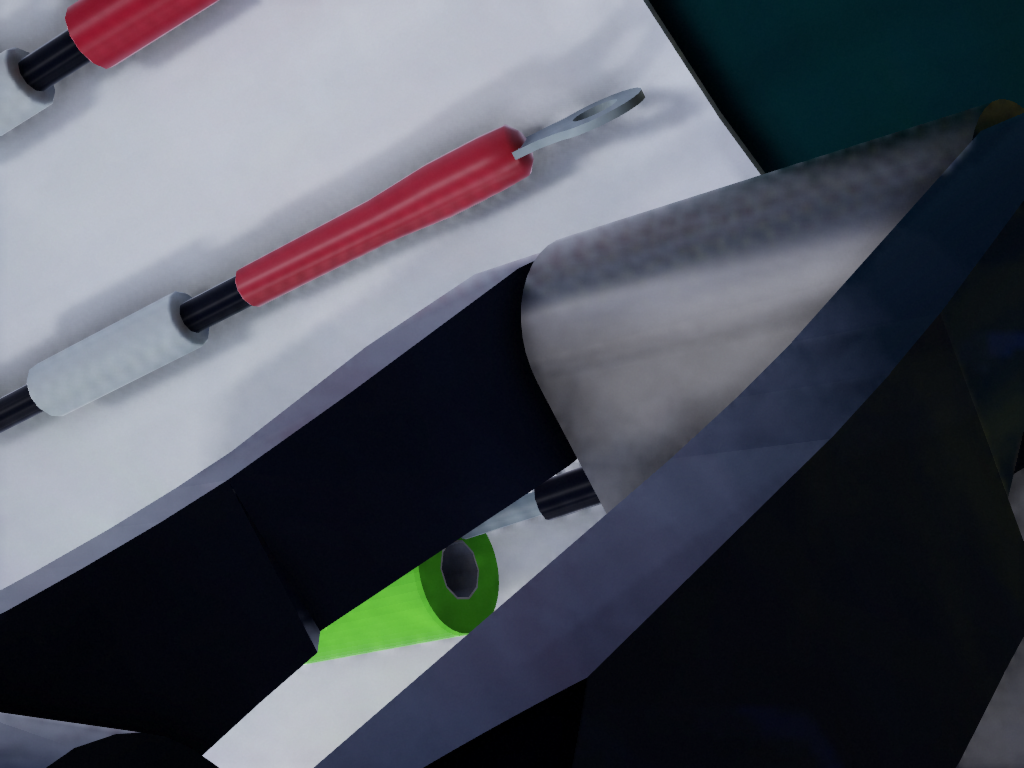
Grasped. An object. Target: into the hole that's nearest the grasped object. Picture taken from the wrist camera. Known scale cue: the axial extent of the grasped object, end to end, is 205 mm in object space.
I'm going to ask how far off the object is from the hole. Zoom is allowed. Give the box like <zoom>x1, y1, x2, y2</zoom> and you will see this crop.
<zoom>360, 440, 560, 640</zoom>
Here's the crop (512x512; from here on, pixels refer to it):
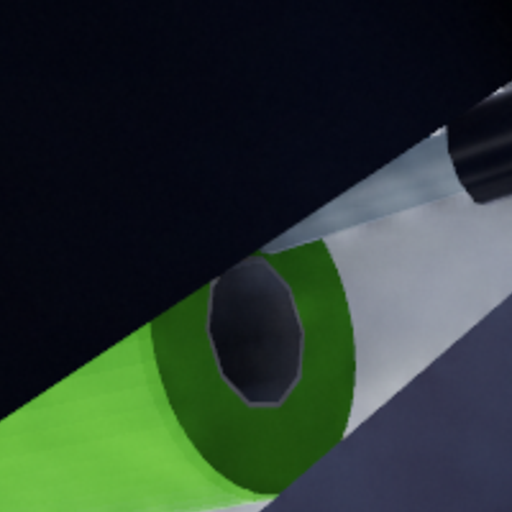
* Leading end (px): (262, 227)
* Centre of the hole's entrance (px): (256, 331)
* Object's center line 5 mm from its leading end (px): (365, 192)
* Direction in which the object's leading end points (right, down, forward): [-0.86, 0.33, 0.39]
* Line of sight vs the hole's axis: 52°

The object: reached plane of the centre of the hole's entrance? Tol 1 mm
Yes
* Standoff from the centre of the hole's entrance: 1 mm
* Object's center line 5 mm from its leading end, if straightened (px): (357, 203)
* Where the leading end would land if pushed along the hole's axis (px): (252, 229)

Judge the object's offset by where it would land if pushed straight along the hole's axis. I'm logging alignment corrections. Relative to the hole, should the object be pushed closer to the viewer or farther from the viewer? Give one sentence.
It should be pushed closer to the viewer.

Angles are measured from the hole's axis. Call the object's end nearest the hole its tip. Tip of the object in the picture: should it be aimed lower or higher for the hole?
higher

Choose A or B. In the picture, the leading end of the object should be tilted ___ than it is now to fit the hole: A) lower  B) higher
B

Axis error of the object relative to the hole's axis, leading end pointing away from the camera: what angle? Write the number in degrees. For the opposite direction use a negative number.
-9

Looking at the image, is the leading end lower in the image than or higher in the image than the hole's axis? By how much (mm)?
Higher, 4 mm

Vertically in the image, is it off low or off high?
High
